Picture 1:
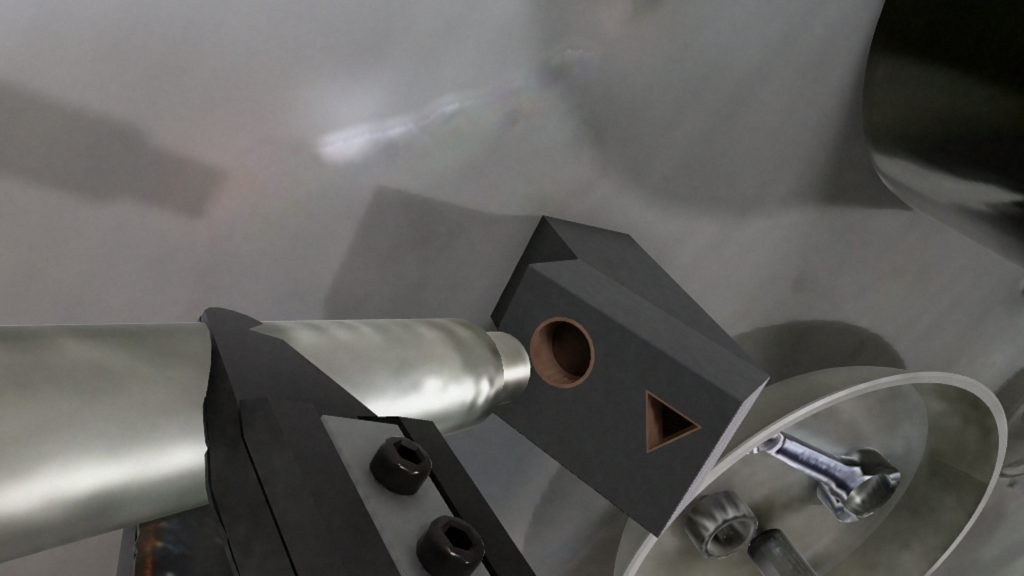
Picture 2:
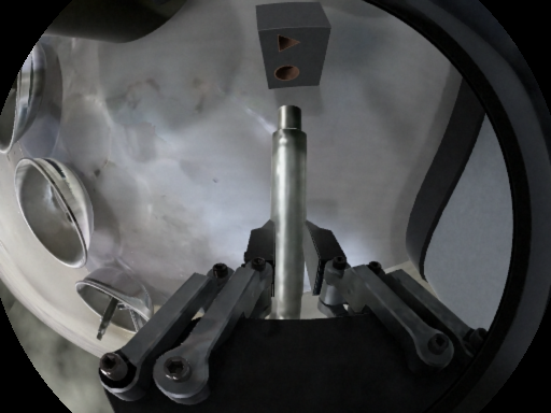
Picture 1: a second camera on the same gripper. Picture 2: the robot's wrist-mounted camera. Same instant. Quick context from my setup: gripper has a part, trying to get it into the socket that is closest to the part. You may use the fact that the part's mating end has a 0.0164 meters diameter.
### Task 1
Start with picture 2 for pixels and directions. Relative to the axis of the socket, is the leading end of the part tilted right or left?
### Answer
right
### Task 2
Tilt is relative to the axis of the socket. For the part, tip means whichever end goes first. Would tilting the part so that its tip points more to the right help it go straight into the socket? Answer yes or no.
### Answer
no
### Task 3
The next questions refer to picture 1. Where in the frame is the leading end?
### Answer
(497, 367)
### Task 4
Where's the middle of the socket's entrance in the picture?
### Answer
(561, 352)
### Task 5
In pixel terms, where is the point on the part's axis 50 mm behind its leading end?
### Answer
(357, 388)
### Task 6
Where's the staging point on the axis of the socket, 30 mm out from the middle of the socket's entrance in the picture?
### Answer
(505, 371)
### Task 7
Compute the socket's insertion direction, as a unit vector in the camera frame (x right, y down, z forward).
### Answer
[0.50, -0.08, 0.86]
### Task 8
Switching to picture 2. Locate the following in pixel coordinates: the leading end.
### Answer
(289, 110)
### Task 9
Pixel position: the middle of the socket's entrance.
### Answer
(286, 73)
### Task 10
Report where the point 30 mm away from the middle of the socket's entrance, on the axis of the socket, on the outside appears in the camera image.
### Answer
(291, 104)
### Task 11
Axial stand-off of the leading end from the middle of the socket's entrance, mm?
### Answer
35.4 mm
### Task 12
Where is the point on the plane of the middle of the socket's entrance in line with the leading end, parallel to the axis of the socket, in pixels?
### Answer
(283, 73)
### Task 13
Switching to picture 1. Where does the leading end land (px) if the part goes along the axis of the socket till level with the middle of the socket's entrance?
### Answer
(564, 345)
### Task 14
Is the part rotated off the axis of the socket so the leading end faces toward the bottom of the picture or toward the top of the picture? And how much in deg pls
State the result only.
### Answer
down, 5°
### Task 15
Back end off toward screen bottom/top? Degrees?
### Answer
Toward screen top, 5°
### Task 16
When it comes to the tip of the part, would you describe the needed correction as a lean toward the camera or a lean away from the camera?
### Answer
Toward
